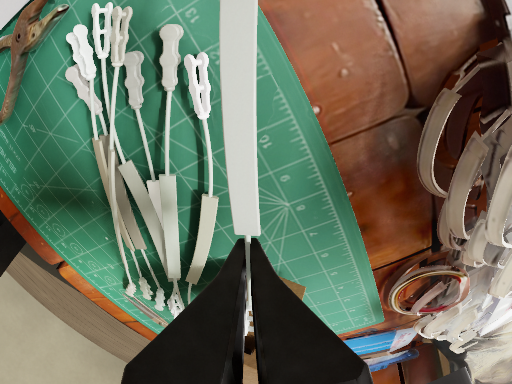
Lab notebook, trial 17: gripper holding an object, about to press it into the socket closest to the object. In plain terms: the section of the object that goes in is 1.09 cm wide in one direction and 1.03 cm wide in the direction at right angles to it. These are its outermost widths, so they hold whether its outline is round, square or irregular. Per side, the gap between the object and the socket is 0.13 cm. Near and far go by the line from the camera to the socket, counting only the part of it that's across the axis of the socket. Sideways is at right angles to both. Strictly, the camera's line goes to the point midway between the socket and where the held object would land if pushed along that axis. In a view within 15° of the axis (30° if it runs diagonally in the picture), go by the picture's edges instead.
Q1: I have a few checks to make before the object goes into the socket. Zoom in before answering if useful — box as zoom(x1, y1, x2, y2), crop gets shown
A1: zoom(200, 284, 300, 384)
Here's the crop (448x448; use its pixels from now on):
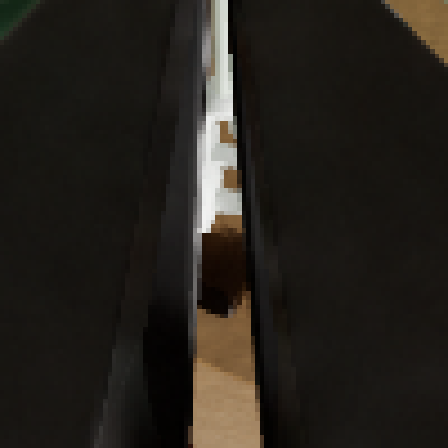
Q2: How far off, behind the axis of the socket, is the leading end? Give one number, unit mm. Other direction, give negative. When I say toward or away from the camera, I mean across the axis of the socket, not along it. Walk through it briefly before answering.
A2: Leading end at [237, 216], socket at [208, 264]
Gap along the axis ≈ 5.1 mm
Pushed straight in, it lands at [230, 229]
Its miss has a component of 40.5 px away from the viewer
Scale that way ≈ 6.35 px/mm
Offset = 40.5 / 6.35 = 6.4 mm
Answer: 6.4
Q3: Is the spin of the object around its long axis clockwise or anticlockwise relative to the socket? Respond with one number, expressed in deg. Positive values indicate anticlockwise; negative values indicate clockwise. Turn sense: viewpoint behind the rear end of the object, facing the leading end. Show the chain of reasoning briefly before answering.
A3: Across its leading end, its midline runs from [200, 210] to [274, 221]
Matched to the socket, that would run from [202, 205] to [272, 227]
So it's rolled about 11° anticlockwise
Answer: 11
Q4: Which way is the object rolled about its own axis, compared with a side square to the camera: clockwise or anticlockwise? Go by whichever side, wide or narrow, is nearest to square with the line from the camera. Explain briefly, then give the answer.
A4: Across its leading end, its midline runs from [200, 210] to [274, 221]
Square to the camera, that would run from [199, 220] to [274, 211]
So it's rolled about 18° clockwise
Answer: Clockwise
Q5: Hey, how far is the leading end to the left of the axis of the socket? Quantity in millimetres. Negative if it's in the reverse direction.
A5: -0.6
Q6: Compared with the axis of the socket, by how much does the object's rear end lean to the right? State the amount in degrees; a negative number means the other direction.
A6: -14
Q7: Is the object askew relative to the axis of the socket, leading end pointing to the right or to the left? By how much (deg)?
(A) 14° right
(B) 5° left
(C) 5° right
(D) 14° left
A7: A
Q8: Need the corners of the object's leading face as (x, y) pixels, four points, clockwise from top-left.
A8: [206, 186], [279, 196], [268, 247], [194, 235]
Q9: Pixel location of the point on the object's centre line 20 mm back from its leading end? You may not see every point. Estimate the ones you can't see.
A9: [227, 146]
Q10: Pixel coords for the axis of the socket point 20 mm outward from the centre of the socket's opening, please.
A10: [234, 211]
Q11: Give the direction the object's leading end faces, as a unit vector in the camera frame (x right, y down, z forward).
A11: [0.05, 0.85, 0.53]
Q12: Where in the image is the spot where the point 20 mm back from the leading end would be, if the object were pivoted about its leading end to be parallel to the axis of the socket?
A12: [266, 156]
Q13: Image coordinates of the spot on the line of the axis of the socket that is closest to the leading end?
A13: [214, 251]
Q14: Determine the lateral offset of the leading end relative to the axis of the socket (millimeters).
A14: 6.4
